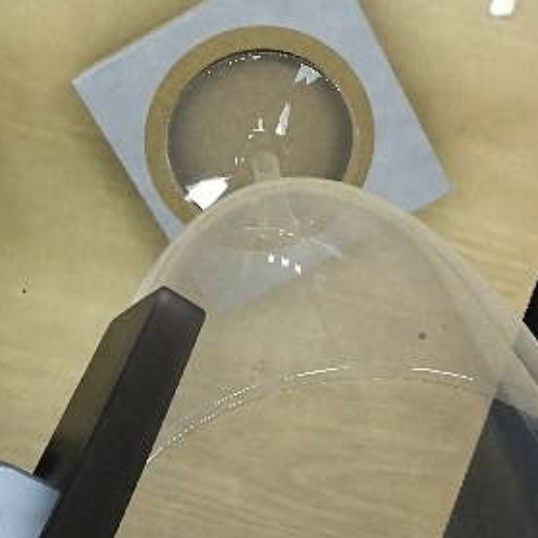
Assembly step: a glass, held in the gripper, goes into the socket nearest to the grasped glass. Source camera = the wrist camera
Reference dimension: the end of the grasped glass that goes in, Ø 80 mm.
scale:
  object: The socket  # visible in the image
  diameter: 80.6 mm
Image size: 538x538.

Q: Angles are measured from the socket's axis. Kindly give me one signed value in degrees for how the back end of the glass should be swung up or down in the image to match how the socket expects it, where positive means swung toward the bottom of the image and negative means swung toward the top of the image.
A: -3°

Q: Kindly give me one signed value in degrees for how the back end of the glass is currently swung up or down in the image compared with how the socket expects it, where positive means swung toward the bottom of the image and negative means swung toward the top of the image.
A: +3°

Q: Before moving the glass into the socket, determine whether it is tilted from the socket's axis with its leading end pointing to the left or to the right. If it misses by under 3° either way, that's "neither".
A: neither

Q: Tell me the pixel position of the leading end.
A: (261,147)

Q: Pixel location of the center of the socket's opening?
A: (260,141)

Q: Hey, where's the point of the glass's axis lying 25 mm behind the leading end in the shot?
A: (266,167)

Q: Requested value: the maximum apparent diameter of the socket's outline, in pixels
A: 187

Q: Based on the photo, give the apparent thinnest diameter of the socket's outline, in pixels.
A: 179

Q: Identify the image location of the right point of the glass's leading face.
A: (359,148)

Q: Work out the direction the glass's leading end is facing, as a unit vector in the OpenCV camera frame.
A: [0.00, -0.27, 0.96]

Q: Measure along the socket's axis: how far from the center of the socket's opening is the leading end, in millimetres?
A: Hard to tell at this size: roughly 0 to 23 mm. A closer look would settle it.

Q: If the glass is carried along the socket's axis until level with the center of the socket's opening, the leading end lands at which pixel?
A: (258,139)

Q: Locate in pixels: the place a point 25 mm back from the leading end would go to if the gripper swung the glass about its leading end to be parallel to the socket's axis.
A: (268,164)
